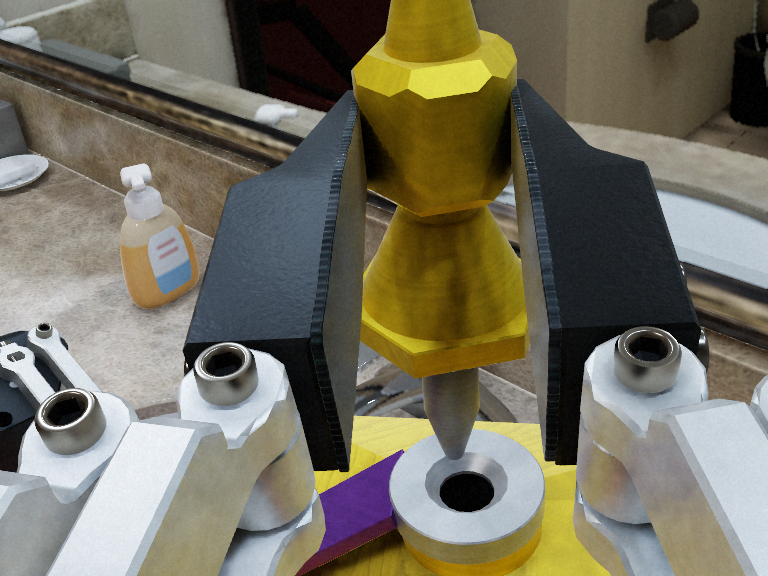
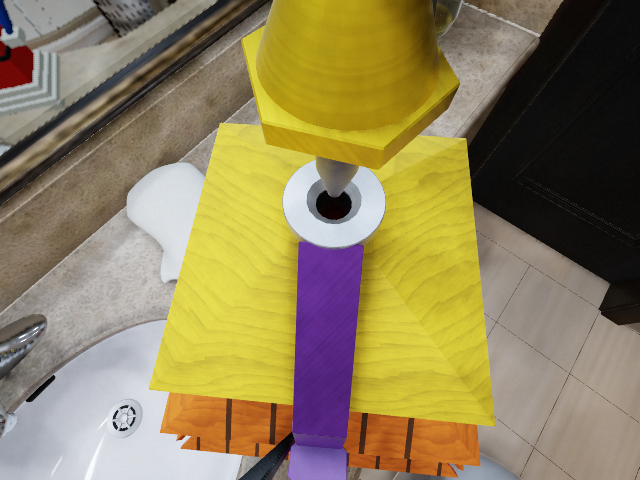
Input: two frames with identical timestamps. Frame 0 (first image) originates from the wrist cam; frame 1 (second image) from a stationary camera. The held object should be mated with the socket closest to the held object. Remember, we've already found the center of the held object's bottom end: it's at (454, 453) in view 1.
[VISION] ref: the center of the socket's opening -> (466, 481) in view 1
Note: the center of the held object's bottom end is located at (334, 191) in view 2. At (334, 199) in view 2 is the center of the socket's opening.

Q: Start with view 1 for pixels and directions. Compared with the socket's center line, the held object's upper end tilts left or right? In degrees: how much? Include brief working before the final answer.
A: Lower end at (454, 453)
50 mm back along its center line: (442, 225)
If it were straight, that would be at (439, 222)
The difference has a component of 2.3 px right
At about 6.42 px/mm, that's 2.3 / 6.42 = 0.4 mm
Its upper end leans asin(0.4 / 50) = 0° that way
Answer: 0°

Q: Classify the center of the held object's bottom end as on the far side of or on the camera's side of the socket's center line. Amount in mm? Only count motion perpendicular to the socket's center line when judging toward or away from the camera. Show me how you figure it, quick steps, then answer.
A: View 1: lower end at (454, 453), socket at (466, 481)
View 2: lower end at (334, 191), socket at (334, 199)
Let g be the gap along the axis, d the offset away from view 1's camera, and s the offset to the right in view 1
s ≈ -1.9 mm
In view 1 it looks 5.3 mm out along the axis: 0.69 g + 0.72 d + 0.01 s = 5.3
In view 2 it looks 0.0 mm across the axis (right is positive): -0.99 d - 0.11 s = 0.0
Solving: g = 7.5 mm, d = 0.2 mm
Answer: far side, 0.2 mm

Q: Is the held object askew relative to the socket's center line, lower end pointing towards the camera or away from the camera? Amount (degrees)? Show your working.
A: If it were straight, the held object would be seen about 45° from end-on
It's seen about 44° from end-on
Its upper end leans 45 - 44 = 1° towards the camera, so its lower end points away from the camera
Answer: away, 1°

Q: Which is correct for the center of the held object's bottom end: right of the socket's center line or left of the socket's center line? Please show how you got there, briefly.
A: Lower end at (454, 453), socket at (466, 481)
Gap along the axis ≈ 7.5 mm
Pushed straight in, it lands at (456, 481)
Its miss has a component of 10.0 px left
Scale that way ≈ 5.2 px/mm
Offset = 10.0 / 5.2 = 1.9 mm
Answer: left

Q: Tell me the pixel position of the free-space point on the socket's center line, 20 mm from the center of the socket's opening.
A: (461, 403)

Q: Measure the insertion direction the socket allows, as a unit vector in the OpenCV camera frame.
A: [0.09, 0.83, 0.55]

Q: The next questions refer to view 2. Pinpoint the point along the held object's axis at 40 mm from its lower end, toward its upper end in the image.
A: (348, 47)

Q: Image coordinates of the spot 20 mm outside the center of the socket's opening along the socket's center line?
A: (336, 155)

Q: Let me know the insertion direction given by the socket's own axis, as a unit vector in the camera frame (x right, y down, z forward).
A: [0.01, 0.38, 0.93]

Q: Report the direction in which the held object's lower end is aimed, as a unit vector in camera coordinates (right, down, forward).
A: [-0.01, 0.39, 0.92]

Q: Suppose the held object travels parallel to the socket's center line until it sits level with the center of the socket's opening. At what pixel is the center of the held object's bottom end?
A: (333, 205)
